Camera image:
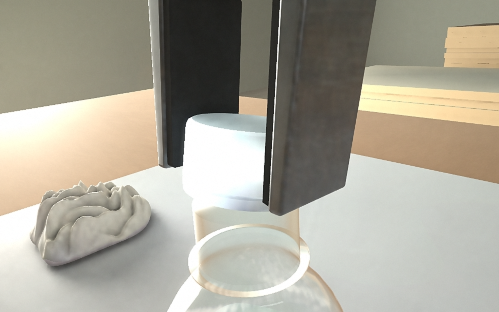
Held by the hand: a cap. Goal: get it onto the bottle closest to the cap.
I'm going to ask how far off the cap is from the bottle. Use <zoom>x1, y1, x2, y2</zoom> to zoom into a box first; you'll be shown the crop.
<zoom>140, 30, 370, 260</zoom>
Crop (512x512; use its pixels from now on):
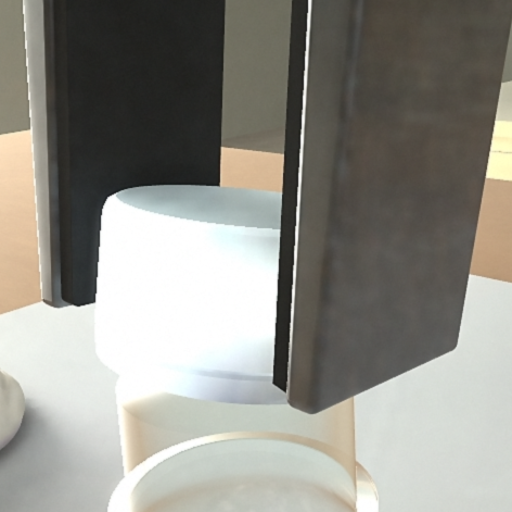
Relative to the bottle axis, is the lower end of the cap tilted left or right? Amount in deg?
left, 9°
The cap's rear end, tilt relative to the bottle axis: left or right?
right
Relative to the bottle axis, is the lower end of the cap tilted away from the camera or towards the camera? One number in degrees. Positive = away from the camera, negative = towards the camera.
-5
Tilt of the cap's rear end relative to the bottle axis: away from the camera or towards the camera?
away
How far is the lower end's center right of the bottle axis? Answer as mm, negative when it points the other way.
0
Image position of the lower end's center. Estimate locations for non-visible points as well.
[232, 352]
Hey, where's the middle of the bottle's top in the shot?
[234, 375]
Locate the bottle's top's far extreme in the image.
[231, 331]
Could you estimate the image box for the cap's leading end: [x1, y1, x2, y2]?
[94, 313, 368, 404]
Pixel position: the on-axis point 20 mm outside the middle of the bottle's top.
[224, 236]
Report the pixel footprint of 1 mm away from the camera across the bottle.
3.1
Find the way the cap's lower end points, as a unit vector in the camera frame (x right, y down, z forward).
[-0.09, 0.97, 0.23]
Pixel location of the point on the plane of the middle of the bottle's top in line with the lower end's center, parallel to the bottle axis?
[233, 375]
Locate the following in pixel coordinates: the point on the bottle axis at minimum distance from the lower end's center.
[232, 353]
